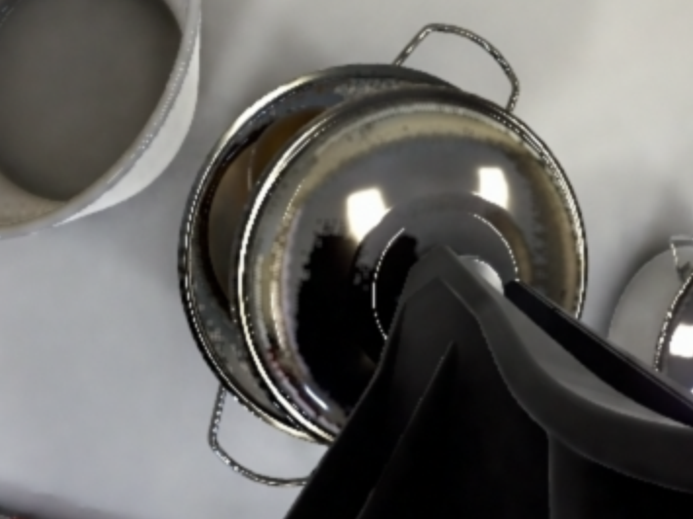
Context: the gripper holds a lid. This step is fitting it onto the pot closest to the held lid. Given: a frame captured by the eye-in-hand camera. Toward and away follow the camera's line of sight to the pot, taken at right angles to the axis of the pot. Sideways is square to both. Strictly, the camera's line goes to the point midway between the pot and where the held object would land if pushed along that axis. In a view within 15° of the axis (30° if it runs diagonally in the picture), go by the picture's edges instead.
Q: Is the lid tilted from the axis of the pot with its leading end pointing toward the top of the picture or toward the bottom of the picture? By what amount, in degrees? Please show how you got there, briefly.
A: Leading end at (429, 282)
10 mm back along its center line: (445, 289)
If it were straight, that would be at (446, 289)
The difference has a component of 0.0 px toward the bottom of the picture
At about 4.36 px/mm, that's 0.0 / 4.36 = 0.0 mm
Its back end leans asin(0.0 / 10) = 0° that way
=> 0 degrees

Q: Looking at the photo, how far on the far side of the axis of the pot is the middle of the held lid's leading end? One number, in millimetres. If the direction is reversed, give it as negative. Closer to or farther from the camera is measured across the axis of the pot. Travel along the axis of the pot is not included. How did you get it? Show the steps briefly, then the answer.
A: Leading end at (429, 282), pot at (381, 264)
Gap along the axis ≈ 2.8 mm
Pushed straight on, it lands at (424, 280)
Its miss has a component of 46.1 px to the far side
Scale that way ≈ 3.81 px/mm
Offset = 46.1 / 3.81 = 12.1 mm
=> 12.1

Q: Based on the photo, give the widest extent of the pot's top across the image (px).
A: 387

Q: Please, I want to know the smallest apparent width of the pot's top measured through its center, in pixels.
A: 364

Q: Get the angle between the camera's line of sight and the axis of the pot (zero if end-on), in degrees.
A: 20

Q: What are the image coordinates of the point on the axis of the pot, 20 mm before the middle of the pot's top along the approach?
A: (411, 278)
